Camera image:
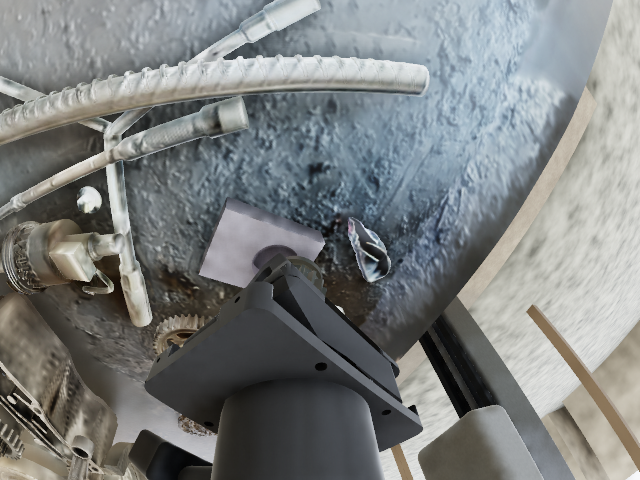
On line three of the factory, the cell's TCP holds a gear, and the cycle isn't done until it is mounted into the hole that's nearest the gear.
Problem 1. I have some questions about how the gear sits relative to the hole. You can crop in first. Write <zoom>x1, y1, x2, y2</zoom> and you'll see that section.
<zoom>210, 190, 370, 350</zoom>
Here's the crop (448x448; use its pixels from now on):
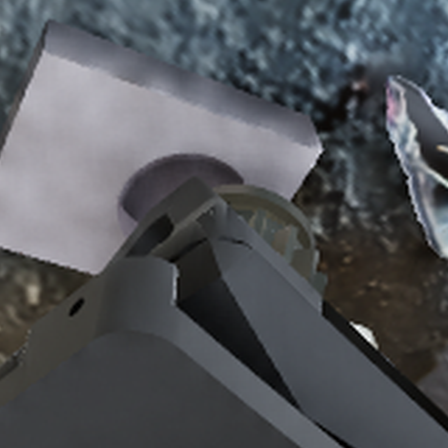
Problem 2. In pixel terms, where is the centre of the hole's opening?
[184, 209]
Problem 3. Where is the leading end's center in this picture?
[249, 235]
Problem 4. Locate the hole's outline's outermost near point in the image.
[171, 154]
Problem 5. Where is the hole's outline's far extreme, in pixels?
[195, 259]
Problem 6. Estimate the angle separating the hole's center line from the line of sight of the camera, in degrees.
38 degrees
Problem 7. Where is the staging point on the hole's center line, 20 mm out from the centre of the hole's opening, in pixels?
[193, 266]
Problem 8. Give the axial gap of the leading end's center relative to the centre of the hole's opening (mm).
7.9 mm
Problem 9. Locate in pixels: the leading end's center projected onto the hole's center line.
[187, 231]
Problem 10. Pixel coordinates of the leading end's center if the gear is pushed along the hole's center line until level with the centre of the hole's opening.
[243, 214]
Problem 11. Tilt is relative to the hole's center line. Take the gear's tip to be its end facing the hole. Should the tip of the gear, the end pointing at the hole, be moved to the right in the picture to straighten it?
No
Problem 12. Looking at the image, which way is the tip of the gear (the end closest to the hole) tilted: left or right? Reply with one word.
right
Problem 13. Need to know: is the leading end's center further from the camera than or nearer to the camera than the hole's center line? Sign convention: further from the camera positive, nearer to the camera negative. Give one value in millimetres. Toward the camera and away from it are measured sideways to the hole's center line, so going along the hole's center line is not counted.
4.8
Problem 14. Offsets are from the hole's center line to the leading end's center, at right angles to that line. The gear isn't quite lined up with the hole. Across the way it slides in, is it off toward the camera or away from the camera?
away
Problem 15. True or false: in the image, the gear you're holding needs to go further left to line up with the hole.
True
